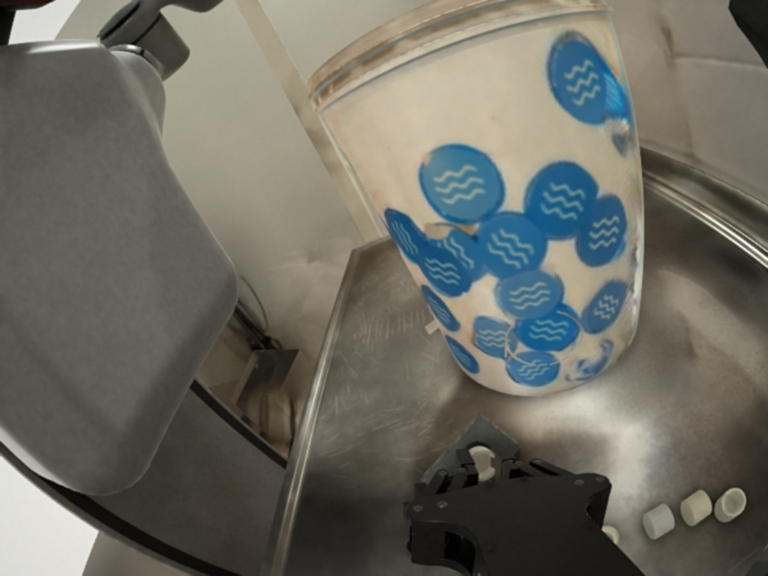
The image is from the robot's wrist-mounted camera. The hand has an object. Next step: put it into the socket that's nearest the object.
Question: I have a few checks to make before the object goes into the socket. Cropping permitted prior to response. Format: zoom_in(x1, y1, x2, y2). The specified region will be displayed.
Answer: zoom_in(430, 420, 530, 520)
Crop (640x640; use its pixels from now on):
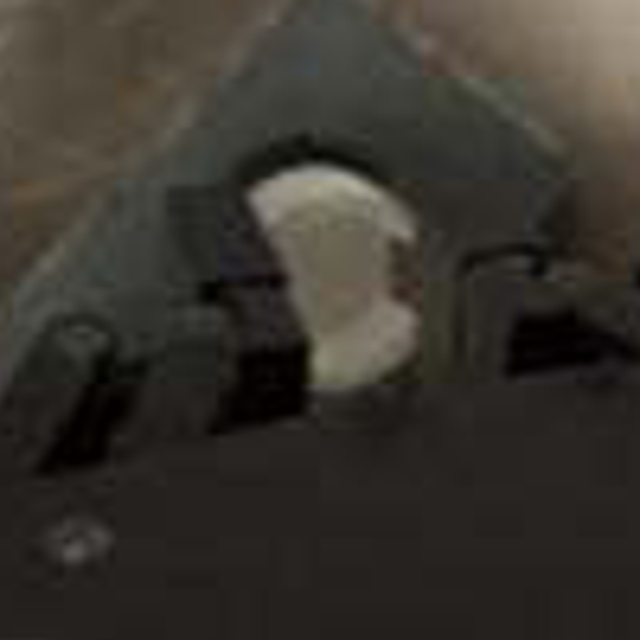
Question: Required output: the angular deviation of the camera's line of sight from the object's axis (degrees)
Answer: 18°
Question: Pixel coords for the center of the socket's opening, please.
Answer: [299, 226]
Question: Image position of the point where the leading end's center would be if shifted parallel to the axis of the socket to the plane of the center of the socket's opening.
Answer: [300, 224]
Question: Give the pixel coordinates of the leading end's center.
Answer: [305, 260]
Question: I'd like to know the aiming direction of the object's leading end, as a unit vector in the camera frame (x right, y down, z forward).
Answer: [0.05, 0.30, 0.95]
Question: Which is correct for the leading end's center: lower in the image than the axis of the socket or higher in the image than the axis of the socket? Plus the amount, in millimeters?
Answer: 0 mm
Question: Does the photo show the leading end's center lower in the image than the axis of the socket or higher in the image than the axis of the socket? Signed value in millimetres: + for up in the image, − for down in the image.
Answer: 0
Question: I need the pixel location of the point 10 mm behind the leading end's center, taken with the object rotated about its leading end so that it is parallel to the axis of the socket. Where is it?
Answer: [309, 288]
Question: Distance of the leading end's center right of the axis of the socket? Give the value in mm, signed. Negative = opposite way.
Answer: 0
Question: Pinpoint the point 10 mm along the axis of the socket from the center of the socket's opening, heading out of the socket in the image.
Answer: [302, 251]
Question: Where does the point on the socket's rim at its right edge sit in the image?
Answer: [394, 222]
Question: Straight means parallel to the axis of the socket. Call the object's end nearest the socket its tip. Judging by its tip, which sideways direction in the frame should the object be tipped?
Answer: Right
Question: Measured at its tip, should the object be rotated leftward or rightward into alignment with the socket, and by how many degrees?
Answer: Rightward, 10°
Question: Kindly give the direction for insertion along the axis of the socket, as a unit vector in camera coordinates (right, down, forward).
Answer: [0.23, 0.25, 0.94]
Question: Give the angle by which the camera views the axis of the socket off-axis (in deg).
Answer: 15°
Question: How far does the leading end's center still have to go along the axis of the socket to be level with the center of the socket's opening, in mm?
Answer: Unclear from nearly end-on: probably 1 to 25 mm. A side view would help.
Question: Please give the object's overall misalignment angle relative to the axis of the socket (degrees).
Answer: 11°
